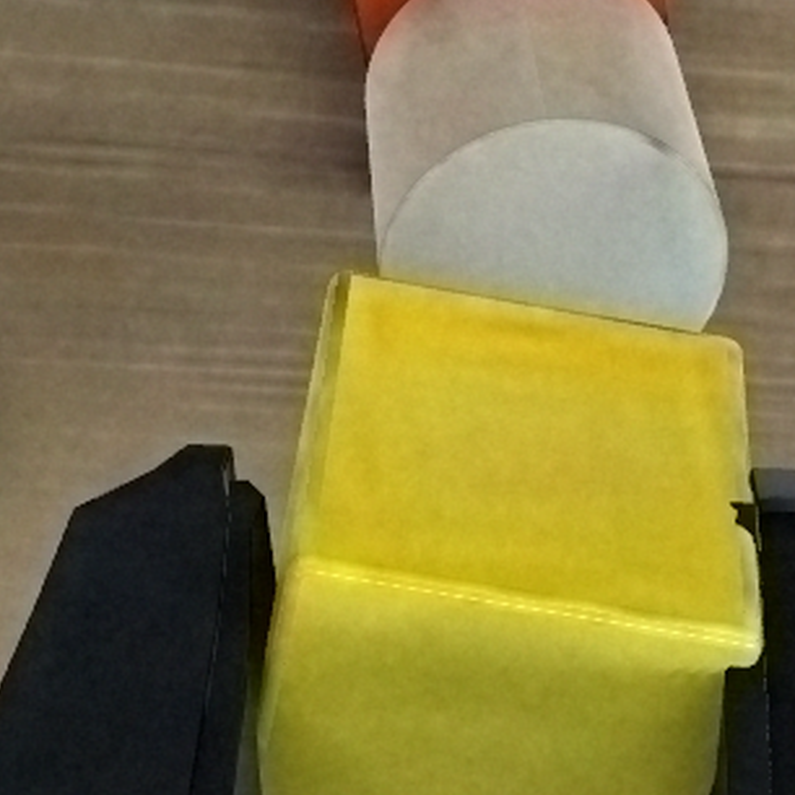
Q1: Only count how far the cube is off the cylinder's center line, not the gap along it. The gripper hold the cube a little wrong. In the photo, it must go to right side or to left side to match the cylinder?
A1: Right side

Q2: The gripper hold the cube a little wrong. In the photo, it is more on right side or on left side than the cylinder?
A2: Left side

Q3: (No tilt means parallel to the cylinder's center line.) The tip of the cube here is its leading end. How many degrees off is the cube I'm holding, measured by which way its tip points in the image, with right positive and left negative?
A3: 7°

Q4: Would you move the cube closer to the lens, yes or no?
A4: No

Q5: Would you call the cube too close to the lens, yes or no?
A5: Yes

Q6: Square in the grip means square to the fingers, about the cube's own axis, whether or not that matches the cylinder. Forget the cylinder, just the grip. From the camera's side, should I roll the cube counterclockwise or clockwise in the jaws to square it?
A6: counterclockwise

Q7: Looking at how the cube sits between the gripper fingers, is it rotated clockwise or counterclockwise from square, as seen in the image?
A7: Clockwise

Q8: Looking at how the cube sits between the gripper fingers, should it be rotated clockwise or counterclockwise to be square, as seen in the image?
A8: Counterclockwise
